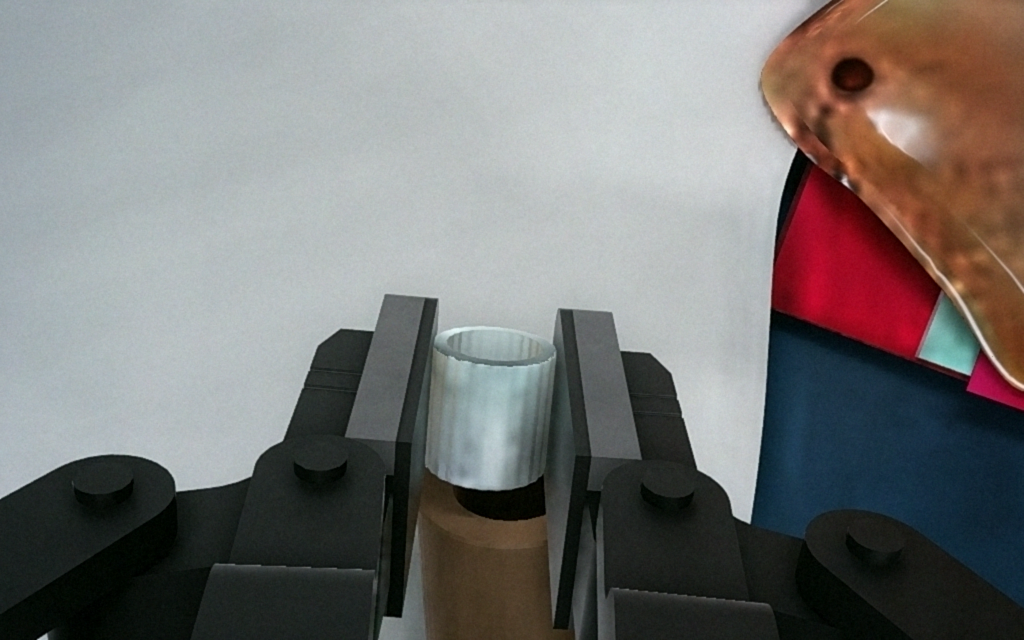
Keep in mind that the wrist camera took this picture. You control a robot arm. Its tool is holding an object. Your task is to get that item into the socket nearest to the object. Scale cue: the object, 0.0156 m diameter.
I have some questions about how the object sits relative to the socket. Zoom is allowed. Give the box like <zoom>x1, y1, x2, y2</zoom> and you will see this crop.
<zoom>340, 260, 720, 640</zoom>
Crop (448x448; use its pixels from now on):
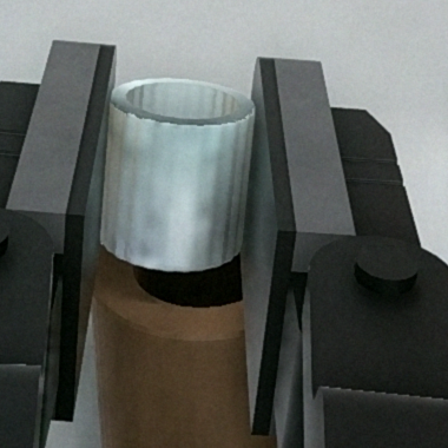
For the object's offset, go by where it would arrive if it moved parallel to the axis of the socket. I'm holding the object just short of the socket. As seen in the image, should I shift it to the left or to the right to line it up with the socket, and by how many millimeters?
To the right, 3.7 mm
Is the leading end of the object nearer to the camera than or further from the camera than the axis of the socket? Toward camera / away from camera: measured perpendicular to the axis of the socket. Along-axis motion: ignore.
nearer
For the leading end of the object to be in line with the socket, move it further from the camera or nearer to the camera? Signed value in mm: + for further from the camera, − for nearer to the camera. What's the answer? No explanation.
6.9
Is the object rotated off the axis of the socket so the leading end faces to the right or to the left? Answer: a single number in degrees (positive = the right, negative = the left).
-7
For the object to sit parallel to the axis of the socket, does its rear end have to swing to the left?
yes
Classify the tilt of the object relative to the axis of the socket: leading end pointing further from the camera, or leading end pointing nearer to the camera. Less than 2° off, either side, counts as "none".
nearer
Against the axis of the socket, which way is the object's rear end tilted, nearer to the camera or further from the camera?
further
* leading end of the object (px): x=169, y=243
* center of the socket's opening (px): x=203, y=265
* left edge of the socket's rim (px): x=132, y=268
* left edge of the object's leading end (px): x=97, y=238
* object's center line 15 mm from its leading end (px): x=181, y=113
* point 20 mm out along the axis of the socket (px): x=199, y=112
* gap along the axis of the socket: 7.7 mm
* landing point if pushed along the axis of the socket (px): x=172, y=301
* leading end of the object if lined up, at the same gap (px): x=201, y=209
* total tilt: 11°
